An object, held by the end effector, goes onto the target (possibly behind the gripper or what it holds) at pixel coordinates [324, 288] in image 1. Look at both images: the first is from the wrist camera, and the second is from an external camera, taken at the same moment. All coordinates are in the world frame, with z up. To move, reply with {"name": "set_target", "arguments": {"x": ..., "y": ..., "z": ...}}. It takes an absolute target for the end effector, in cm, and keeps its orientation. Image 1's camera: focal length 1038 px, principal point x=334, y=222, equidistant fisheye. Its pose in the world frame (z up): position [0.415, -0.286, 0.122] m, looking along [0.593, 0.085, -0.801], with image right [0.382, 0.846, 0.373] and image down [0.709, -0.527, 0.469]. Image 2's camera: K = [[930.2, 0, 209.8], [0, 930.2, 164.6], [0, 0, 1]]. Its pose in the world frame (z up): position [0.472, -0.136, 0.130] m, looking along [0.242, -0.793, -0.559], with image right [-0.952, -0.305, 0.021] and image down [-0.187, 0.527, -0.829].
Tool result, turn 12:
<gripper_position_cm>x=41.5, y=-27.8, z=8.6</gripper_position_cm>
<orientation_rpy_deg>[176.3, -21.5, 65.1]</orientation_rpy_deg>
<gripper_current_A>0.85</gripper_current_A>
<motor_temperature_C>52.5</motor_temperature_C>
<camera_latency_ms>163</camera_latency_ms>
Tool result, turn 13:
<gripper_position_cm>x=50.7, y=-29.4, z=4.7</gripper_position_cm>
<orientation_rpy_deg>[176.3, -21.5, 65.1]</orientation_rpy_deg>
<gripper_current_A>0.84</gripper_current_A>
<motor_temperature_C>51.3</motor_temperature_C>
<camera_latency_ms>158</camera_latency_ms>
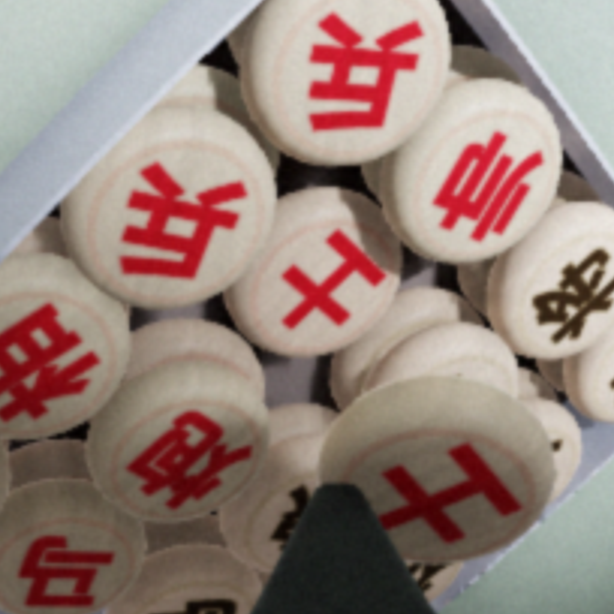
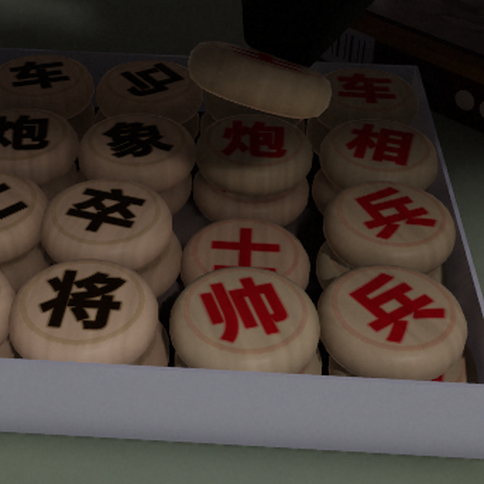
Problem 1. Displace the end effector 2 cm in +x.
{"name": "set_target", "arguments": {"x": 52.7, "y": -29.4, "z": 4.7}}
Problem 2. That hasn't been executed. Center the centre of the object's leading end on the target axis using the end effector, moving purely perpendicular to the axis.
{"name": "set_target", "arguments": {"x": 50.7, "y": -29.4, "z": 4.7}}
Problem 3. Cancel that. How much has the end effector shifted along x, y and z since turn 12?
x=9.2, y=-1.6, z=-3.9
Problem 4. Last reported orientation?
[176.3, -21.5, 65.1]
